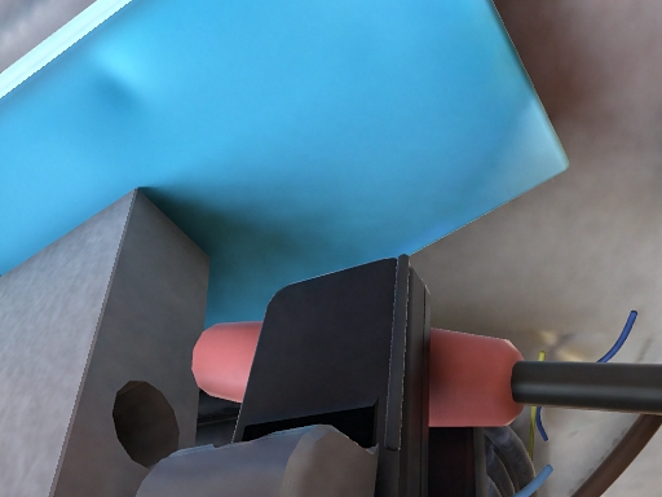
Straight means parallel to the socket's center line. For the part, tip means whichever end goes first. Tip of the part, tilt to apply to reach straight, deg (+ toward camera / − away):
21°

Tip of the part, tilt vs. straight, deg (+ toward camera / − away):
-21°

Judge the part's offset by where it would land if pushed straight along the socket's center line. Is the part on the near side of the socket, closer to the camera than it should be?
No

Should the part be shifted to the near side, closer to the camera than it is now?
Yes

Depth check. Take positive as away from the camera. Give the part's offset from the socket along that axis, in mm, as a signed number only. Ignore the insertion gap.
+5

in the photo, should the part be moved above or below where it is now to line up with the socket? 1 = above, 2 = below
2

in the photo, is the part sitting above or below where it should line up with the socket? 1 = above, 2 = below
1

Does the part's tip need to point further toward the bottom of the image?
Yes

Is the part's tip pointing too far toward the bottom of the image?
No
